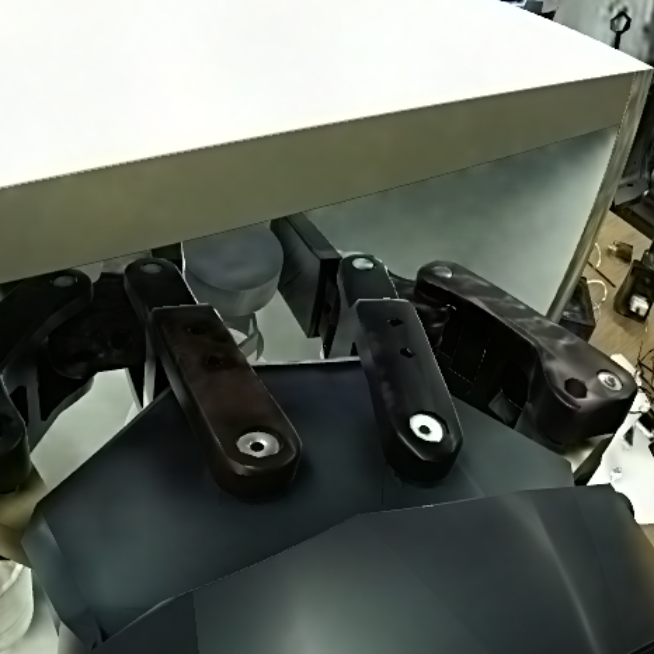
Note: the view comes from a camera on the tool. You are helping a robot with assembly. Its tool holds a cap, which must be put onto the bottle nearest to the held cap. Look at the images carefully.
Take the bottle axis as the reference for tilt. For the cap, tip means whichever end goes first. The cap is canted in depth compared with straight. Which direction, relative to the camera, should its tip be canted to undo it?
Toward the camera
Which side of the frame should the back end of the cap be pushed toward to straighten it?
Left
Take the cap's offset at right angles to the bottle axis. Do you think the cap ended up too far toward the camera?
Yes
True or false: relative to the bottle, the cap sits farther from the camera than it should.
False
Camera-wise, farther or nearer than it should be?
Nearer
